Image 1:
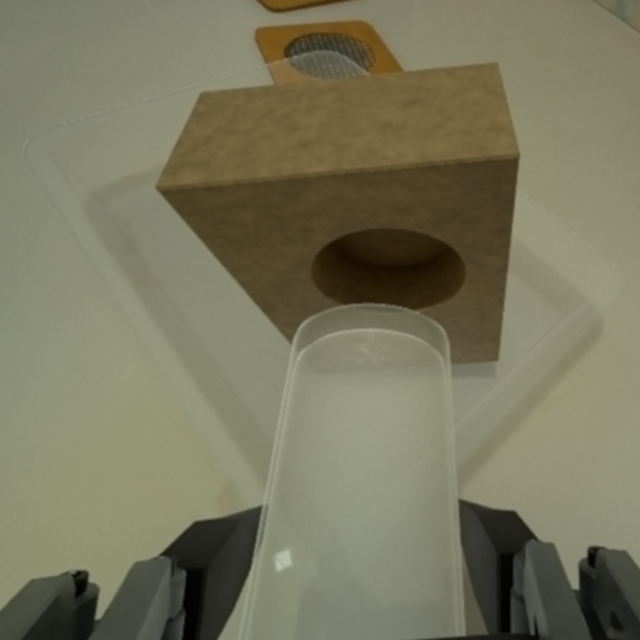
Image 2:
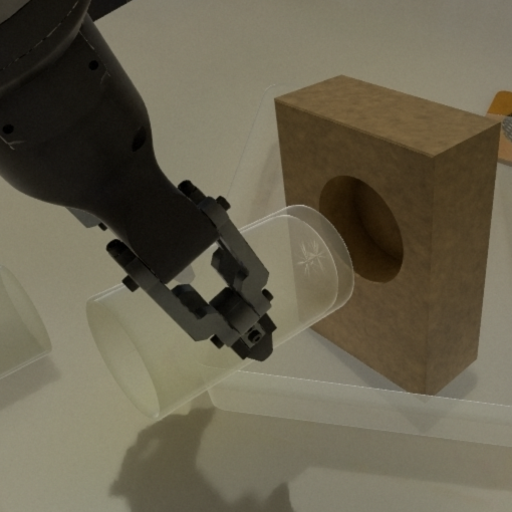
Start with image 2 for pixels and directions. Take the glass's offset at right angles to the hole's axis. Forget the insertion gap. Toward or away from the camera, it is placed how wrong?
Too far away from the camera

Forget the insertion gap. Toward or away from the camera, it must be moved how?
Toward the camera

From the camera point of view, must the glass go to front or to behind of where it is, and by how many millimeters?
To front, 10.3 mm
